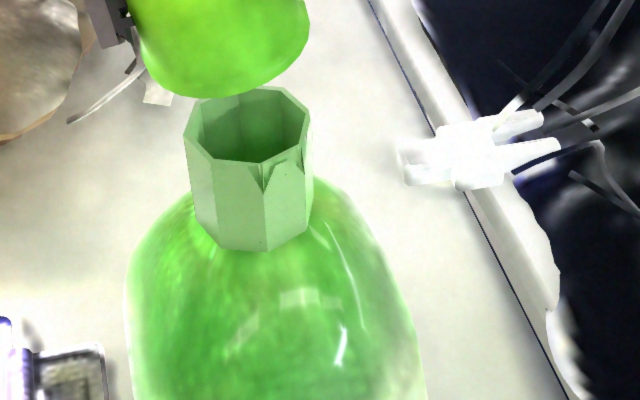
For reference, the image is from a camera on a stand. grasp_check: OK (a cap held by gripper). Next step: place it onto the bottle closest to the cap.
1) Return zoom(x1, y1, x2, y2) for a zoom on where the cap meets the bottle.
zoom(100, 0, 370, 270)
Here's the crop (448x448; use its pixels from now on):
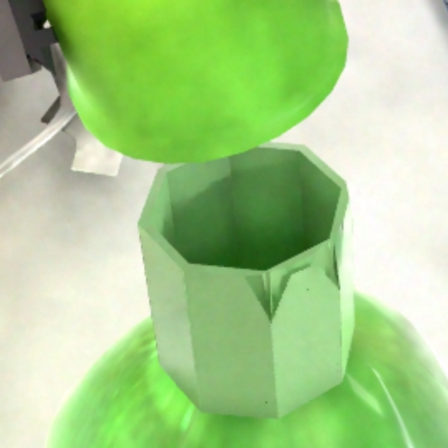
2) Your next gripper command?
Swing the cap's rear end 8° right and 4° to the far side, pivoting on its bottom. Shift the cap 2.9 mm right. Then push it straight on.
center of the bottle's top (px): (245, 204)
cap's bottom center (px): (210, 65)
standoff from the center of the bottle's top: 25.1 mm
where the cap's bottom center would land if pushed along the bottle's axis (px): (225, 209)
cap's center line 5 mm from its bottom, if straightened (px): (206, 33)
